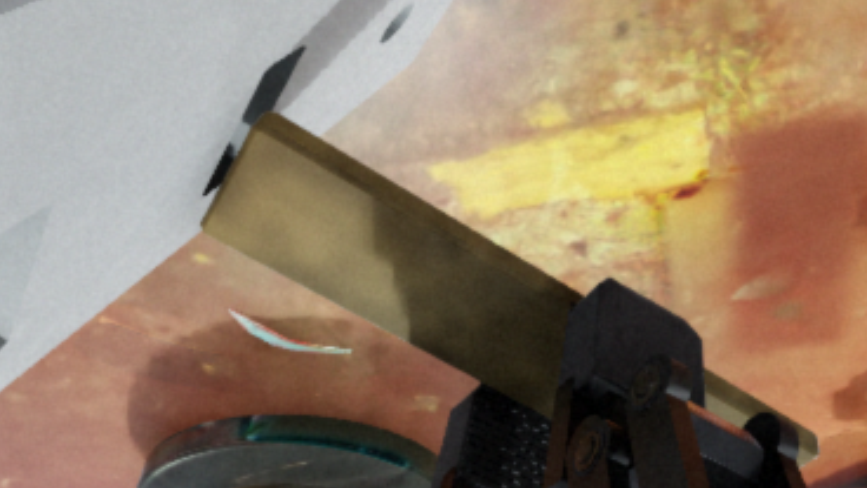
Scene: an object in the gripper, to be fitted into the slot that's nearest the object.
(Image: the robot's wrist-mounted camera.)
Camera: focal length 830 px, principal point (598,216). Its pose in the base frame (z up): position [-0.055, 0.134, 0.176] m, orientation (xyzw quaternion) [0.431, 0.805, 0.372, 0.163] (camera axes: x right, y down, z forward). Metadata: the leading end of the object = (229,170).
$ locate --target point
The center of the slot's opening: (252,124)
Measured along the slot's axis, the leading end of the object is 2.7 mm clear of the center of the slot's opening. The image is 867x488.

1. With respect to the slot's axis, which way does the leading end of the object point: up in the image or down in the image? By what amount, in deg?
8° down

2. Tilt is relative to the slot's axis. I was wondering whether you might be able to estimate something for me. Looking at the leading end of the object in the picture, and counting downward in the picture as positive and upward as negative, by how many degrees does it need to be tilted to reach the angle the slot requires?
-8°

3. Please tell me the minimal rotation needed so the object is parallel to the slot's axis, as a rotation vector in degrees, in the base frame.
[12, 0, 0]

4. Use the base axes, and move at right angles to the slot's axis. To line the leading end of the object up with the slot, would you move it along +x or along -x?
-x

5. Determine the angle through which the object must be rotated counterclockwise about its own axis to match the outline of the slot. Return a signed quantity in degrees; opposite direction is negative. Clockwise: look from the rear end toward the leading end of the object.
+3

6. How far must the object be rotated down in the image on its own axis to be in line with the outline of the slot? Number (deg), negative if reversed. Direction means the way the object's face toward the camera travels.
+3

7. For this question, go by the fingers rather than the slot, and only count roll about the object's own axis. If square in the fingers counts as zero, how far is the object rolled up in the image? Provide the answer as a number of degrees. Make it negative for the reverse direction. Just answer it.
+2

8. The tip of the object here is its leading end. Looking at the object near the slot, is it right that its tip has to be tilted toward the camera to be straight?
No

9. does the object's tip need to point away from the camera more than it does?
yes

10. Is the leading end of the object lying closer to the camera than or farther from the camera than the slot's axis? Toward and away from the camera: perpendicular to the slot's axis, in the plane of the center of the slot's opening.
Closer

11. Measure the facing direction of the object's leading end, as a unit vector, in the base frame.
[0.00, -0.97, -0.23]
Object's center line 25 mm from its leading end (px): (396,264)
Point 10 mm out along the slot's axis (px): (311,170)
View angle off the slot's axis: 76°
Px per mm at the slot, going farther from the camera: 1.8
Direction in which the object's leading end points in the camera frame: [-0.81, -0.51, -0.30]
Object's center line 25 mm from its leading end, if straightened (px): (381,287)
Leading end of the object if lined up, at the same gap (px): (268,136)
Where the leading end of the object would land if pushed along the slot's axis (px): (213,157)
